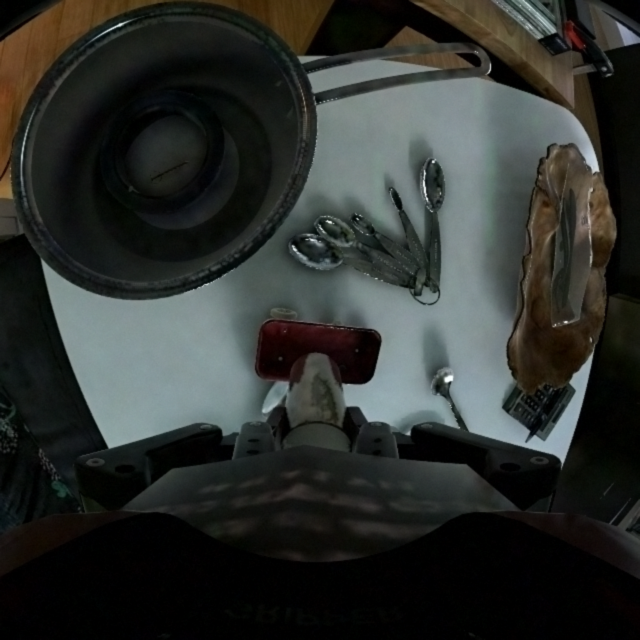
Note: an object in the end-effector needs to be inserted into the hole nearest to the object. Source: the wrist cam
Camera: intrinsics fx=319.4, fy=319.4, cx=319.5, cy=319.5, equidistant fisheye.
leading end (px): (315, 375)
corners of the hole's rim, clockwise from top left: (263, 321), (381, 332), (370, 383), (256, 378)
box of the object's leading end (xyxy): [290, 352, 339, 397]
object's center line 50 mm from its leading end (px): (315, 415)
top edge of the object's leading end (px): (314, 352)
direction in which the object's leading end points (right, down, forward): [-0.02, -0.26, 0.97]
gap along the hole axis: 34.2 mm
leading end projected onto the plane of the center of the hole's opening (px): (303, 357)
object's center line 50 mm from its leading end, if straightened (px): (339, 414)
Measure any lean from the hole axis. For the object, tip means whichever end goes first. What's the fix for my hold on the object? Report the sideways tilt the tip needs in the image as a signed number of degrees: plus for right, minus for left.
-14°
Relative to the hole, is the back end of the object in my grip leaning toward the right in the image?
No
